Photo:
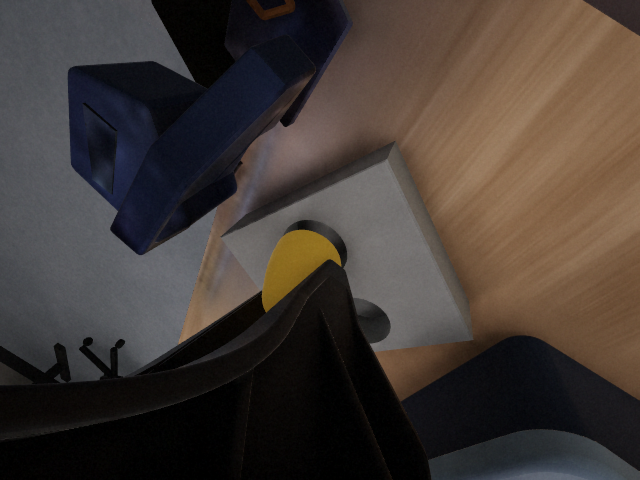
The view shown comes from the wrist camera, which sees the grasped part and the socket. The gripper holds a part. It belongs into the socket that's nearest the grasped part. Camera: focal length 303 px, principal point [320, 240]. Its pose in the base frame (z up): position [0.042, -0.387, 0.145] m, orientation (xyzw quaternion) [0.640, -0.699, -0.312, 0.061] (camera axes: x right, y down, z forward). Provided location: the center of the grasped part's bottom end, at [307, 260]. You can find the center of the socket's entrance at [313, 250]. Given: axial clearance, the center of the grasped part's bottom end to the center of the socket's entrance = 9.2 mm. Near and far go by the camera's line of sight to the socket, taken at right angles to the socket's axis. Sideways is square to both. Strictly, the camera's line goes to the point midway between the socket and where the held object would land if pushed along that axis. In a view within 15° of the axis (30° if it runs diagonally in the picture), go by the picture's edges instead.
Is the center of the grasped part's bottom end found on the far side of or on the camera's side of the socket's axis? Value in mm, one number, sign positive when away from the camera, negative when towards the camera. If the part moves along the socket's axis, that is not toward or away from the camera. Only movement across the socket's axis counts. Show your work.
Leading end at [307, 260], socket at [313, 250]
Gap along the axis ≈ 9.2 mm
Pushed straight in, it lands at [314, 249]
Its miss has a component of 0.7 px towards the camera
Scale that way ≈ 1.56 px/mm
Offset = 0.7 / 1.56 = 0.4 mm
Final answer: -0.4
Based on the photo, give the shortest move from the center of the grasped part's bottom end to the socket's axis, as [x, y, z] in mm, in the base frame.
[-0.4, 0.3, 0.0]
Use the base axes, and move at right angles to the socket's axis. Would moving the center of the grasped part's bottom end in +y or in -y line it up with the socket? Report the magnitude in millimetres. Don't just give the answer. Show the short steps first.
Move right ≈ 0.0 mm, along [-0.59, -0.80, 0.00]
Move away from the camera ≈ 0.5 mm, along [-0.80, 0.59, 0.00]
y: 0.0 × -0.8 + 0.5 × 0.59 = 0.3 mm
Final answer: 0.3 mm +y
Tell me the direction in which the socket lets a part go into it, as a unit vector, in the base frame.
[0.00, 0.00, -1.00]
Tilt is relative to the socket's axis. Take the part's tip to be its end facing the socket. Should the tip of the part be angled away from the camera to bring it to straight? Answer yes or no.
no
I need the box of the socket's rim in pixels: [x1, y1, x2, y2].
[282, 219, 347, 278]
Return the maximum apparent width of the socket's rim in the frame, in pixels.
69
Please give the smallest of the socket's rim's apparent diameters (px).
53
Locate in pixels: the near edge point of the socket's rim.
[328, 226]
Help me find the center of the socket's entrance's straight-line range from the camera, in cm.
15.1 cm
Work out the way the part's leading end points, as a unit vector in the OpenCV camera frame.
[0.29, -0.45, 0.84]
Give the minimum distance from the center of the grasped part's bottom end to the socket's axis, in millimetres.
0.5
